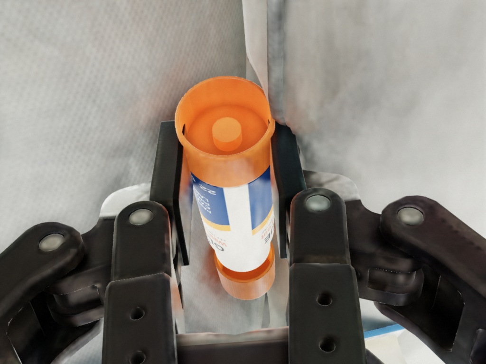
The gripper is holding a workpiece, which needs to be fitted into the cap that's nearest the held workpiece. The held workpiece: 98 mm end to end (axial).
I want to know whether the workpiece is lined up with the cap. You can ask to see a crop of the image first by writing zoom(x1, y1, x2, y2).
zoom(110, 60, 350, 300)
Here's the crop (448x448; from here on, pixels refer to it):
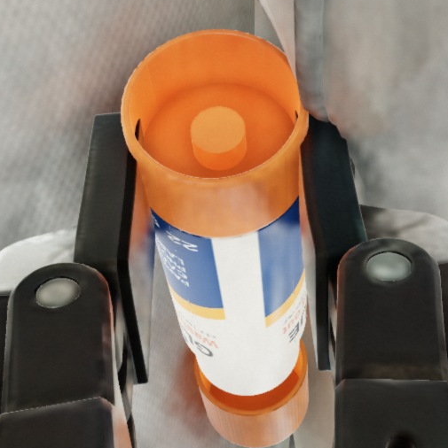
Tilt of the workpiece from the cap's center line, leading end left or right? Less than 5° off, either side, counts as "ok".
ok
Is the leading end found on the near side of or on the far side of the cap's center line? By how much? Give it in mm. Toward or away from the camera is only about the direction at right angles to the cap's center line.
Near side, 1.6 mm
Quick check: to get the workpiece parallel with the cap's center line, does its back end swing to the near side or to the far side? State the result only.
Far side
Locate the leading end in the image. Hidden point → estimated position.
[247, 345]
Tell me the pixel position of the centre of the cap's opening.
[250, 361]
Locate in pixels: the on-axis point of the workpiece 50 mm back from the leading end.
[234, 250]
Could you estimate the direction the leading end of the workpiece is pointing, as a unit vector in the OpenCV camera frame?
[0.05, 0.45, 0.89]
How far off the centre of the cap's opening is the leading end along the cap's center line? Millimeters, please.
12.7 mm
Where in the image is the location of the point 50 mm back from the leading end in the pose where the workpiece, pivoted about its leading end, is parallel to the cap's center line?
[228, 232]
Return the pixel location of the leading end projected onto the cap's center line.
[246, 339]
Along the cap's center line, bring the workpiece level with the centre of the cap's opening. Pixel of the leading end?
[250, 367]
